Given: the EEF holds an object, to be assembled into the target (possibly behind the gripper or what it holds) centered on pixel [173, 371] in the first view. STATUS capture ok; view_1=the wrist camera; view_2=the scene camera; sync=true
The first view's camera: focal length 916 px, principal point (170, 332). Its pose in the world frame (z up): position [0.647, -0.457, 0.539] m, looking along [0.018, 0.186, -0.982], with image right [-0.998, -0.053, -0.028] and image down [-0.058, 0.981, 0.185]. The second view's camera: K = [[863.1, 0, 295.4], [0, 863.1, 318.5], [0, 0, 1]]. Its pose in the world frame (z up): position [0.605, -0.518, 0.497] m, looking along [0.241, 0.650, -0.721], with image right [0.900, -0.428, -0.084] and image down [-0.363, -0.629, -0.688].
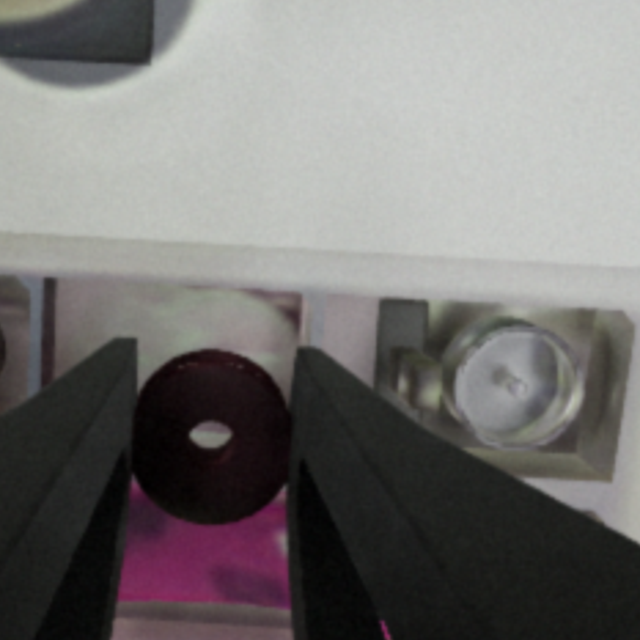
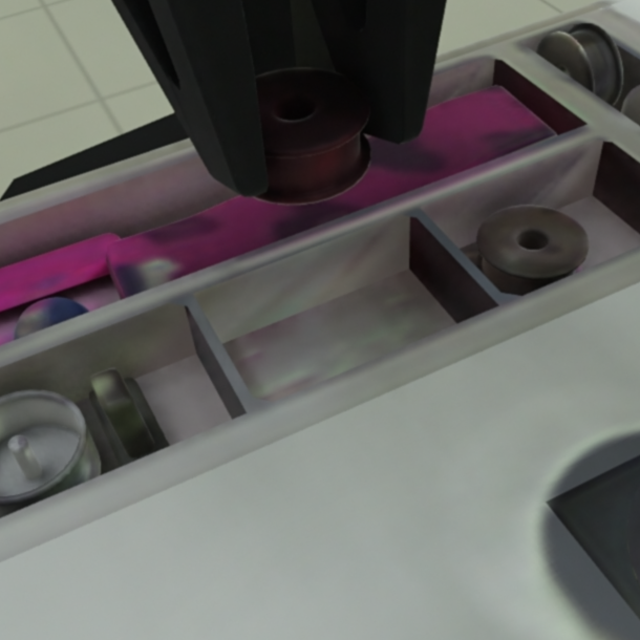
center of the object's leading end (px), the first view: (210, 425)
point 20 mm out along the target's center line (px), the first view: (170, 403)
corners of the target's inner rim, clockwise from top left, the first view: (42, 276), (314, 292), (300, 464), (37, 448)
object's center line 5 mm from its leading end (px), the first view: (210, 437)
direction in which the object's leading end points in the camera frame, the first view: [0.03, -0.18, 0.98]
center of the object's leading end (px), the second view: (298, 158)
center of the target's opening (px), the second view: (341, 299)
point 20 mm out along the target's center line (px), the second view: (336, 208)
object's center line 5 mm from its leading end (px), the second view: (296, 129)
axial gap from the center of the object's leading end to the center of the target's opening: 31.8 mm
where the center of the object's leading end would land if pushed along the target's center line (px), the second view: (314, 313)
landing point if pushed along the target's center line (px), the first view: (207, 370)

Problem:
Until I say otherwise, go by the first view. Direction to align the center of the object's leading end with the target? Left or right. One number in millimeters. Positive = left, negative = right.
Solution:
5.6

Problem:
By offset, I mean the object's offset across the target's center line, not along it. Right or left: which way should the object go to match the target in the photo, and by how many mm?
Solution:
Left, 5.6 mm

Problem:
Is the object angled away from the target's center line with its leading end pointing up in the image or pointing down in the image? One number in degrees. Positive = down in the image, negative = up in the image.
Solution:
0

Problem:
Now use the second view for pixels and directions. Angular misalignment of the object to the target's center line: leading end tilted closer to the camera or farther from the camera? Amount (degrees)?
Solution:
0 deg

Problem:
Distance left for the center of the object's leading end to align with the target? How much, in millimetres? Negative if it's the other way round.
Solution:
-4.9
